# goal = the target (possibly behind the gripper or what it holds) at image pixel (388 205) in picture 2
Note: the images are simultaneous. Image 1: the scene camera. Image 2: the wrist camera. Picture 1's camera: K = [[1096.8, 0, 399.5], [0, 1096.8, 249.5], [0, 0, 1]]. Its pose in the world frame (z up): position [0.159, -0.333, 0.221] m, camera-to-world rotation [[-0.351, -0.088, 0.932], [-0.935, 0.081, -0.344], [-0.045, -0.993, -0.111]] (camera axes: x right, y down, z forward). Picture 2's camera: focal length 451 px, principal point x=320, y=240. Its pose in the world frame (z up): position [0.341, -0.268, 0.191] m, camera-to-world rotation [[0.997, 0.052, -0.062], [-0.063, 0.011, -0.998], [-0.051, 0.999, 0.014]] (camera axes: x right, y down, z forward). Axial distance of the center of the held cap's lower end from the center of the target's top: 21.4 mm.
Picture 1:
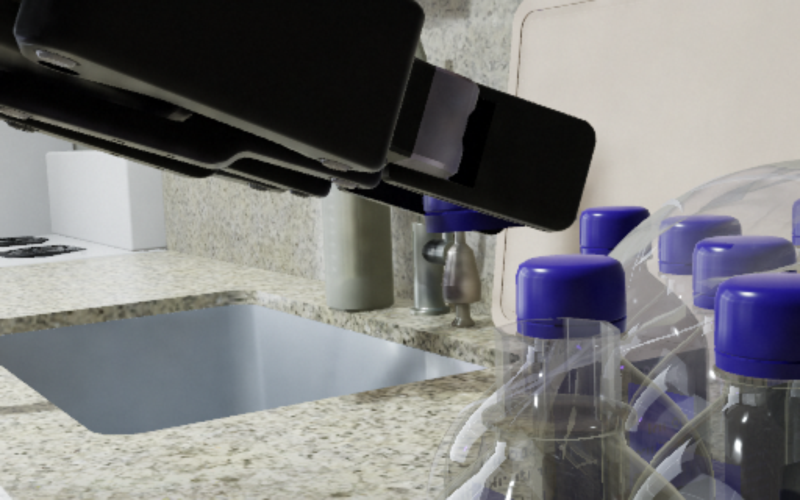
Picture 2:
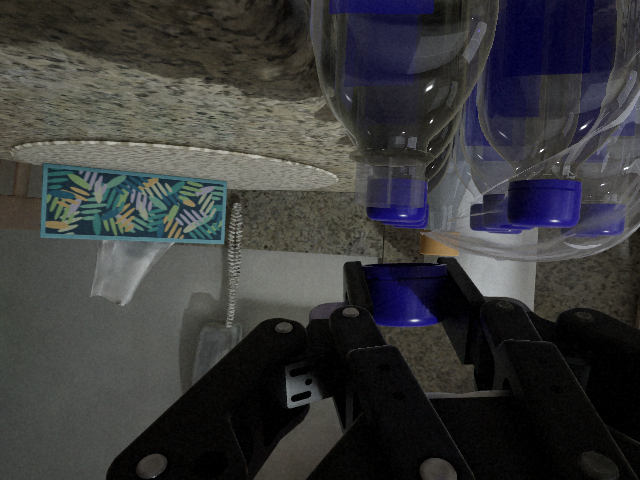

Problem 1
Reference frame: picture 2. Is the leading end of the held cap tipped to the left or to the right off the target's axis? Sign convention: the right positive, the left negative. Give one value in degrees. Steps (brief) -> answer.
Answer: Leading end at x=402, y=264
20 mm back along its center line: x=403, y=321
If it were straight, that would be at x=399, y=320
The difference has a component of 4.4 px to the right
At about 2.86 px/mm, that's 4.4 / 2.86 = 1.5 mm
Its tail end leans asin(1.5 / 20) = 4° that way, so its leading end points to the left
So: -4

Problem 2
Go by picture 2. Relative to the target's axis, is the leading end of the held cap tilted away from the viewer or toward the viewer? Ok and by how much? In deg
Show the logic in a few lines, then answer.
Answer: If it were straight, the held cap would be seen about 93° from end-on
It's seen about 93° from end-on
Its tail end leans 93 - 93 = 0°
So: 0 degrees

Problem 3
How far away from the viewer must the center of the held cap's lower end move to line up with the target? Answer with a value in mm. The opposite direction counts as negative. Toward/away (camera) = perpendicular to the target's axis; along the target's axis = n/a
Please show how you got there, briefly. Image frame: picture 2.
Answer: Picture 2: leading end at x=402, y=264, target at x=388, y=205
Picture 1: leading end at x=501, y=225, target at x=555, y=328
Let g be the gap along the axis, d the offset away from picture 2's camera, and s the offset to the right in picture 2
s ≈ 6.1 mm
In picture 2 it looks 20.7 mm out along the axis: 1.0 g + 0.07 d = 20.7
In picture 1 it looks -10.4 mm across the axis (right is positive): 0.83 d - 0.56 s = -10.4
Solving: g = 21.3 mm, d = -8.4 mm
So: 8.4

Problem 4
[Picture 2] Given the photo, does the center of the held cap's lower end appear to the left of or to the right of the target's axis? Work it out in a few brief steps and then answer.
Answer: Leading end at x=402, y=264, target at x=388, y=205
Gap along the axis ≈ 21.4 mm
Pushed straight on, it lands at x=405, y=204
Its miss has a component of 17.0 px to the right
Scale that way ≈ 2.77 px/mm
Offset = 17.0 / 2.77 = 6.1 mm
So: Right
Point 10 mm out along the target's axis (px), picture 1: x=554, y=280
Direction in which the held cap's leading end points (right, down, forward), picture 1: [0.09, 0.99, 0.05]
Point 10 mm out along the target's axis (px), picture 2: x=387, y=232
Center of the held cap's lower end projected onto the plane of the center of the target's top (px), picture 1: x=505, y=329

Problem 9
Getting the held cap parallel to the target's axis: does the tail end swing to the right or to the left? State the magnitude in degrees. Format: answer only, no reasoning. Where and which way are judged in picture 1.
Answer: Right, 3 degrees

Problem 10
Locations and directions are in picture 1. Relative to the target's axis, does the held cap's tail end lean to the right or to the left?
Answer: Left
